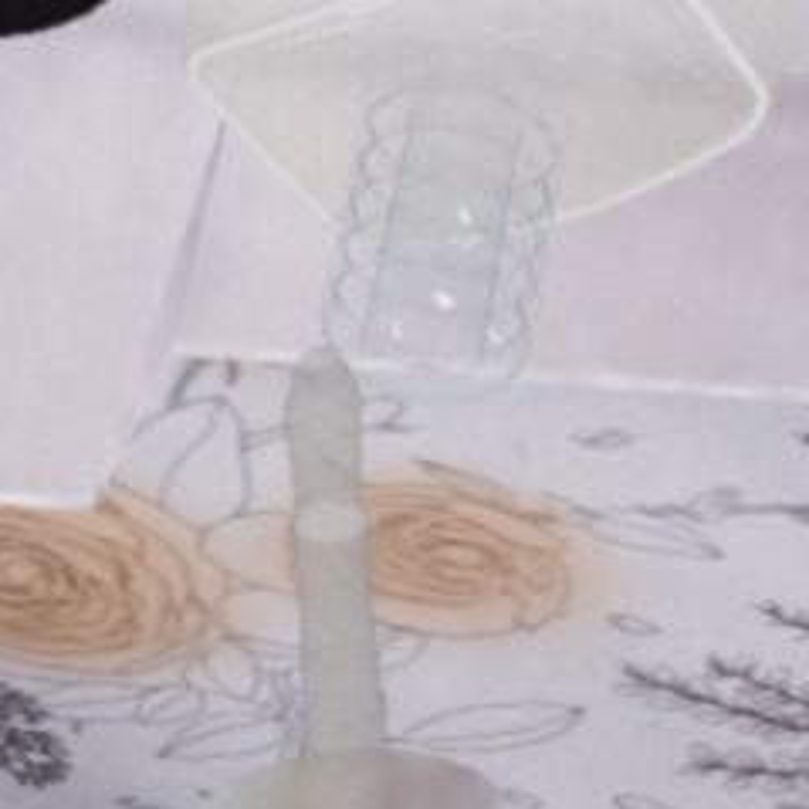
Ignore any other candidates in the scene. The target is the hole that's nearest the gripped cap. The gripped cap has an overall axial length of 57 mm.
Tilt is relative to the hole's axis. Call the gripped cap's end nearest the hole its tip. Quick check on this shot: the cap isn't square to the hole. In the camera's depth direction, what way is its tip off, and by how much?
Away from the camera, 3°

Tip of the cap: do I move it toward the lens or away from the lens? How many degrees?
Toward the lens, 3°

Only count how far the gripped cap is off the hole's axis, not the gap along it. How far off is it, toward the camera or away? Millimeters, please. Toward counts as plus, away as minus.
+3 mm

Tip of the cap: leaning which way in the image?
Left

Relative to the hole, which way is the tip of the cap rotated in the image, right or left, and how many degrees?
Left, 13 degrees

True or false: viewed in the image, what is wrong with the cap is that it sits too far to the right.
False

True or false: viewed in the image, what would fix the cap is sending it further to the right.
True
